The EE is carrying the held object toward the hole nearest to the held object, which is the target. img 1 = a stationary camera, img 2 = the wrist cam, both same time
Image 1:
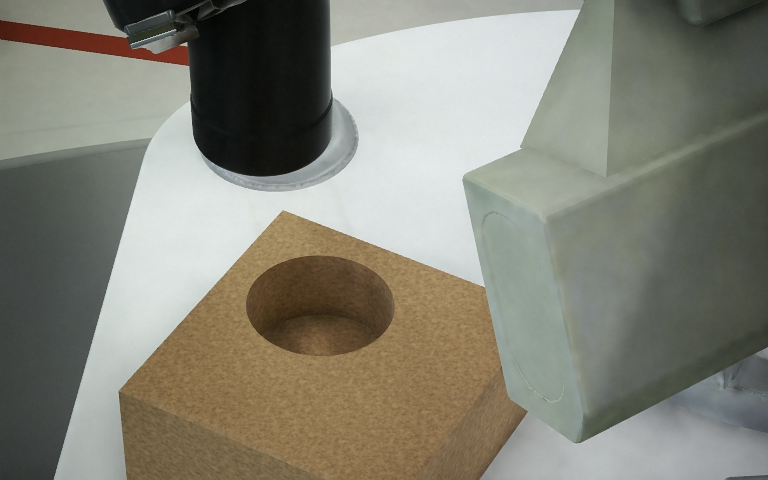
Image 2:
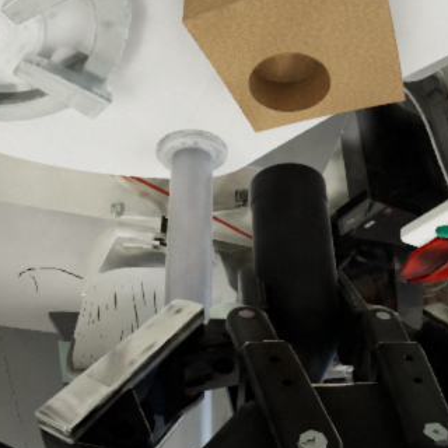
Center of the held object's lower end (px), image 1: [263, 136]
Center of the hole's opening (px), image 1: [320, 304]
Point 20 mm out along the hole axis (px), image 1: [319, 241]
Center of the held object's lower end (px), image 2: [287, 183]
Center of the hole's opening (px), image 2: [289, 84]
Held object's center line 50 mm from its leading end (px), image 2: [296, 296]
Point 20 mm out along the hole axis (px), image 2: [294, 118]
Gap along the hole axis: 35 mm
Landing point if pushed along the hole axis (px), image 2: [281, 121]
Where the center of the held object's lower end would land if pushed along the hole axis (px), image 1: [266, 246]
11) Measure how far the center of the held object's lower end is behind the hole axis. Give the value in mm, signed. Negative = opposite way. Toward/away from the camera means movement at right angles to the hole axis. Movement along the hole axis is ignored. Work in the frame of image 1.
21
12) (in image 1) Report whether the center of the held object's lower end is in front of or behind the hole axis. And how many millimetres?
Behind, 21 mm
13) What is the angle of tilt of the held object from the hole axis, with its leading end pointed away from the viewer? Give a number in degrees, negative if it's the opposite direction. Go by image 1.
0
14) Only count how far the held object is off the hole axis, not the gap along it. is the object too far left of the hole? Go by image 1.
yes
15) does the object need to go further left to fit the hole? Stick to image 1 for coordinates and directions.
no
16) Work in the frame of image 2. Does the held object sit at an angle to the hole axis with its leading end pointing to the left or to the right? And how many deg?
0 degrees
